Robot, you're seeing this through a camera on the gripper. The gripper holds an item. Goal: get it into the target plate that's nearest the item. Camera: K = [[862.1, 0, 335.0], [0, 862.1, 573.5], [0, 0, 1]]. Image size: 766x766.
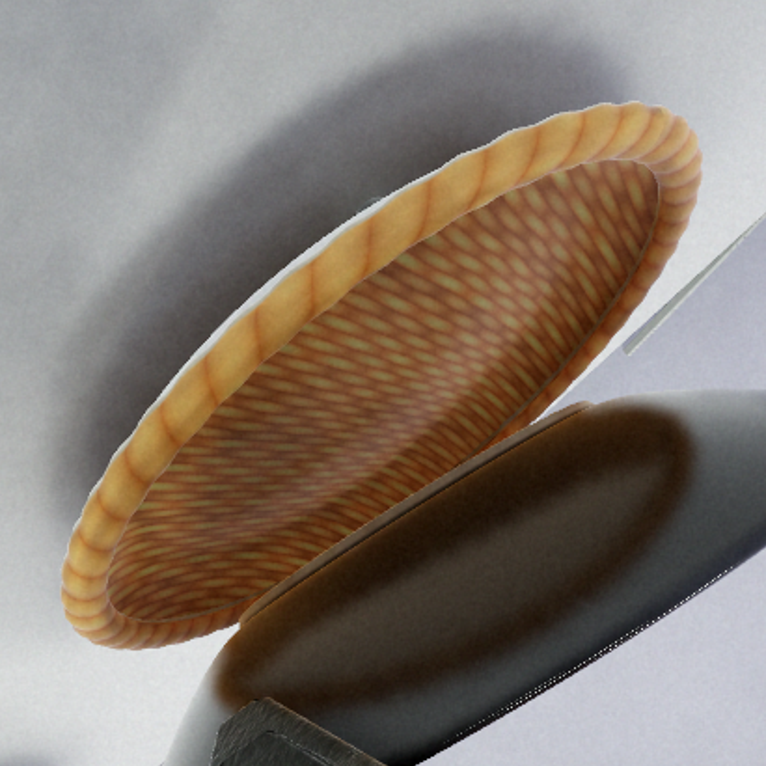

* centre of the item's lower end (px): [409, 514]
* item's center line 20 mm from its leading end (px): [450, 579]
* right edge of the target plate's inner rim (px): [677, 227]
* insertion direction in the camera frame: [-0.57, -0.79, 0.21]
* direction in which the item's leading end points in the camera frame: [-0.53, -0.85, 0.05]
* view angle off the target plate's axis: 74 degrees
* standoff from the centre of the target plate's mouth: 13.9 mm
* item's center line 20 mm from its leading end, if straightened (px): [455, 575]
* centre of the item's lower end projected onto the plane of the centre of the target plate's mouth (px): [378, 473]
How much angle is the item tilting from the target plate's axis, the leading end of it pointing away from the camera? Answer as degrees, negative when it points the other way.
-8
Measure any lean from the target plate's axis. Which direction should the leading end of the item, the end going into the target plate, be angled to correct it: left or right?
left
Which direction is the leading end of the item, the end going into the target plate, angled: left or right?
right
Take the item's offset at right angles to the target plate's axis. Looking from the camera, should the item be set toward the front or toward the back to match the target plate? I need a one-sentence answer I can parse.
It should be set toward the front.
